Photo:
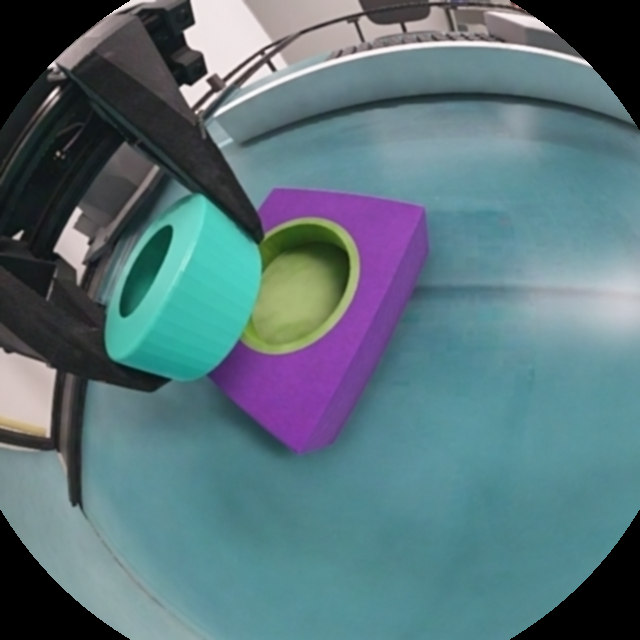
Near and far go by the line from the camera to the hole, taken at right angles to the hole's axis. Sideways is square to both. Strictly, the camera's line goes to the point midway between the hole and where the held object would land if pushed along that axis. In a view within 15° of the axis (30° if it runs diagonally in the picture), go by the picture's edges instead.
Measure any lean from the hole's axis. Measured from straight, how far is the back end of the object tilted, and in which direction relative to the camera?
3.7°, away from the camera
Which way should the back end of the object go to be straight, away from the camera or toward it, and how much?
Toward the camera, 3.7 degrees.
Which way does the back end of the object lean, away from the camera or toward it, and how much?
Away from the camera, 3.7 degrees.
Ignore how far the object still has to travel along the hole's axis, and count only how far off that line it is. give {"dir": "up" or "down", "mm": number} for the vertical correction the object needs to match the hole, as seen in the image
{"dir": "up", "mm": 19.5}
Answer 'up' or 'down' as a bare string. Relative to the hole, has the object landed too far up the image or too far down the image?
down
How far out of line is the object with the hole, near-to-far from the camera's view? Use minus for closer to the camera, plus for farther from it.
+1.9 mm
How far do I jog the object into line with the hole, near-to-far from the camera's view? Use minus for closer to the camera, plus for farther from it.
-1.9 mm
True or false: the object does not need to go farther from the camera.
True
